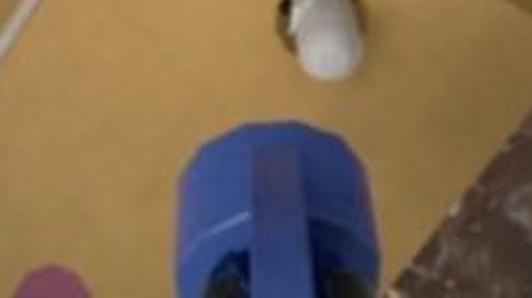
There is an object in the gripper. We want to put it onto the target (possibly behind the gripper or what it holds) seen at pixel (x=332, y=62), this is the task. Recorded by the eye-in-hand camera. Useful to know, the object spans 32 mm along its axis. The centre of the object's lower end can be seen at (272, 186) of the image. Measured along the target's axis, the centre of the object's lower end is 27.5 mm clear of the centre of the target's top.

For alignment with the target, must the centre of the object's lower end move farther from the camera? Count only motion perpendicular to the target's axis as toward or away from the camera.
yes

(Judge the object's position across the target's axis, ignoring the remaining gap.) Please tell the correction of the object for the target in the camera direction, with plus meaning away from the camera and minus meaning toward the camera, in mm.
+1.5 mm
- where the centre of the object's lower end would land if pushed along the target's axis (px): (266, 61)
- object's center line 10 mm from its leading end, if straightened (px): (276, 249)
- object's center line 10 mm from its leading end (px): (277, 264)

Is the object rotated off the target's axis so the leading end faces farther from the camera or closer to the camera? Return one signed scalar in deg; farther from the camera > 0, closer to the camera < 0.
-12

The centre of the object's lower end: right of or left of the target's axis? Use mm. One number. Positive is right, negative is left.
-9.2

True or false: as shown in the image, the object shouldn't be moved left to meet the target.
True
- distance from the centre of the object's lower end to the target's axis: 9.4 mm
